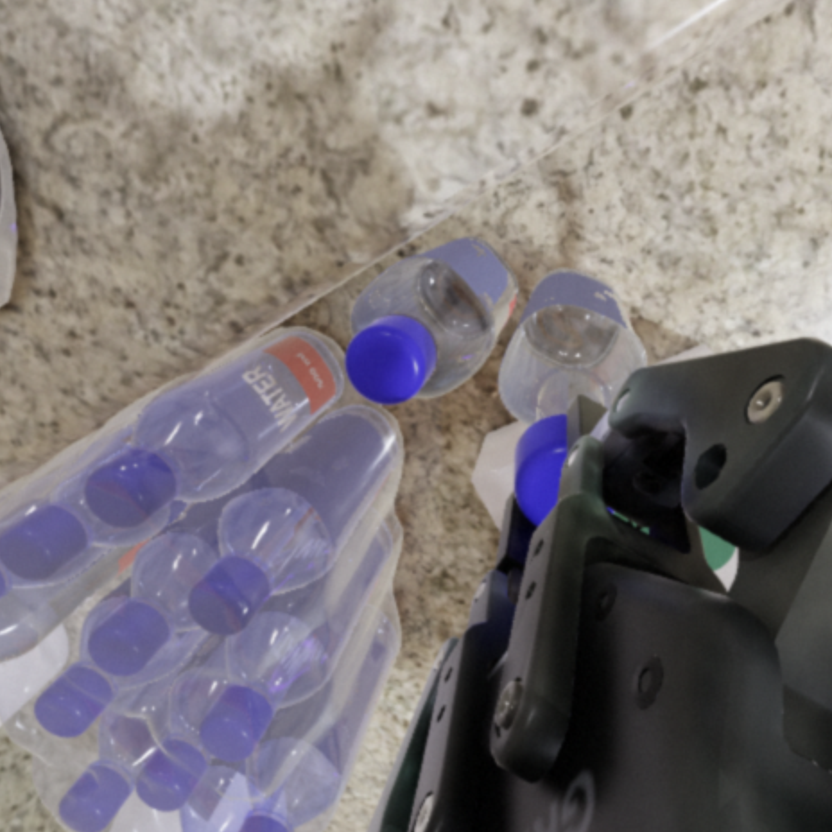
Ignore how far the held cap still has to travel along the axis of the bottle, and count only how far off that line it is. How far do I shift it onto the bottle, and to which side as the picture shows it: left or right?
2 mm to the right
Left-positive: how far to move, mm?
-2 mm
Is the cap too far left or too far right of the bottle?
left
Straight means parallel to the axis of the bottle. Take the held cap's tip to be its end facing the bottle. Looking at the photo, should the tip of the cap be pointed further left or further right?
It should be pointed further right.
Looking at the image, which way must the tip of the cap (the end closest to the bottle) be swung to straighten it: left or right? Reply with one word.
right
